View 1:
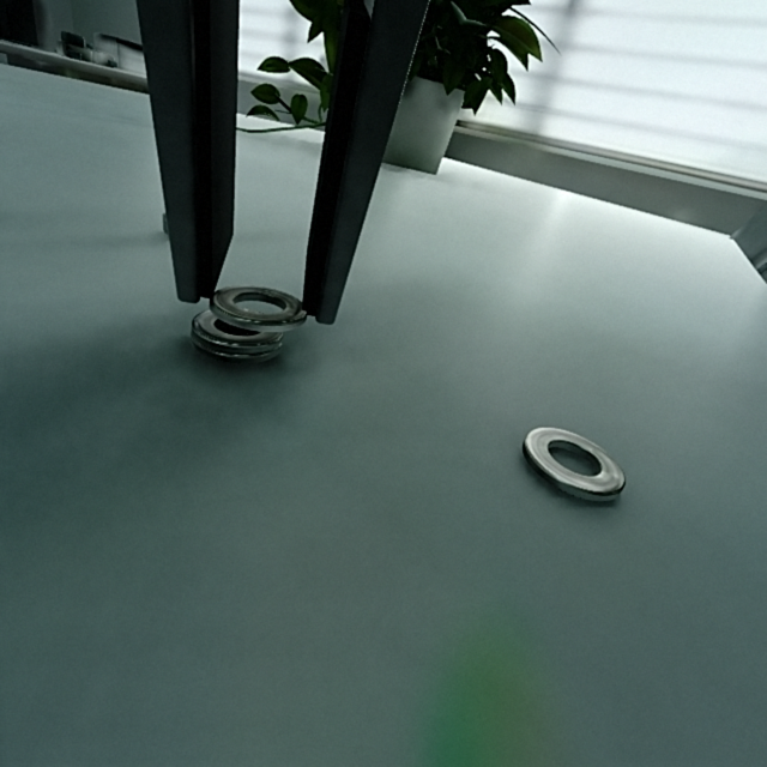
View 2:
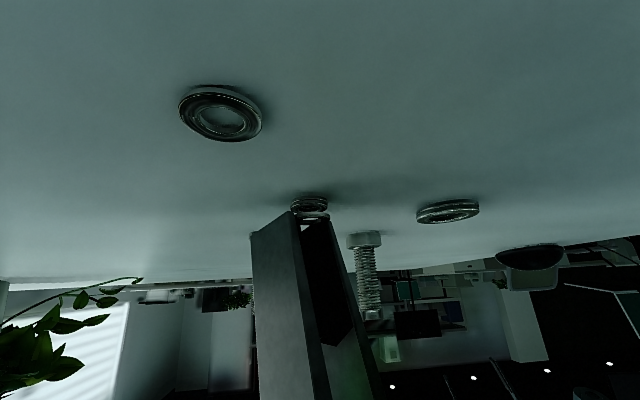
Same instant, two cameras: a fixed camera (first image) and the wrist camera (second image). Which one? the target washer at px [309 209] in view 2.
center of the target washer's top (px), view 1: [239, 324]
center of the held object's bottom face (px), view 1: [259, 311]
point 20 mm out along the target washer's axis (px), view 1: [245, 233]
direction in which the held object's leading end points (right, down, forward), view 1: [-0.22, 0.84, 0.49]
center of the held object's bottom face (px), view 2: [310, 217]
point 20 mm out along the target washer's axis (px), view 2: [310, 247]
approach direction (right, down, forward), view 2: [-0.05, -0.95, 0.32]
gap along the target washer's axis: 5.8 mm
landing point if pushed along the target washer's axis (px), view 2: [309, 205]
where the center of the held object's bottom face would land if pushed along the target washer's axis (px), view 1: [257, 336]
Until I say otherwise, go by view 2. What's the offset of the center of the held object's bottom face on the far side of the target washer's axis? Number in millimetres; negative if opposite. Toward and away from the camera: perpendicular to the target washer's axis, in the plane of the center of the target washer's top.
-6.3
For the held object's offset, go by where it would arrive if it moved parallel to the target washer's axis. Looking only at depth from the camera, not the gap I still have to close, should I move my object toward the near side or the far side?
Toward the far side.
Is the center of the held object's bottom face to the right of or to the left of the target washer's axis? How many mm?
right, 0.5 mm
